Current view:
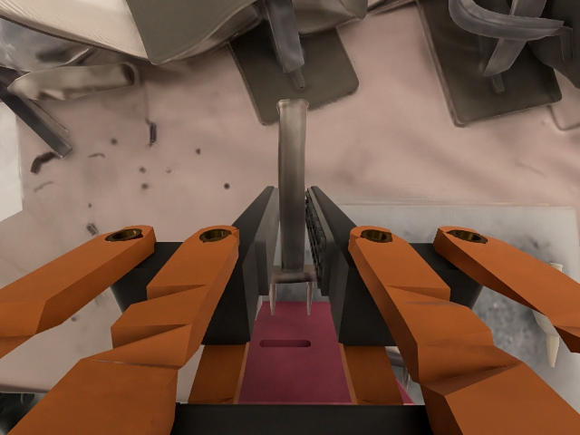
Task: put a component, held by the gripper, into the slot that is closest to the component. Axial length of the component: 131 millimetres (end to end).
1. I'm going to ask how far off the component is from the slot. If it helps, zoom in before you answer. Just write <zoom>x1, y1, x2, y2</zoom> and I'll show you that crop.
<zoom>170, 190, 410, 430</zoom>
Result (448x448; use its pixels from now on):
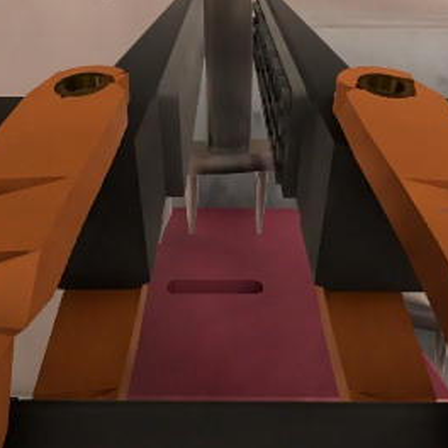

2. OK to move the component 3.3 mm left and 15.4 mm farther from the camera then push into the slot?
No. That move goes the wrong way. Swing the component's back end 14.9 deg farther from the camera, pivoting on its leading end. Shift the component 3.3 mm left and 15.4 mm closer to the camera. Then slide it straight in.
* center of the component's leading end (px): (225, 233)
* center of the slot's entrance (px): (214, 286)
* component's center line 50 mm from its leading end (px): (224, 101)
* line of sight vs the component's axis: 51.0 deg
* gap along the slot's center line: 9.6 mm
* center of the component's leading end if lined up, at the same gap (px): (215, 255)
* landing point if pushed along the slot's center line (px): (224, 260)
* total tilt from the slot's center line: 14.9 deg
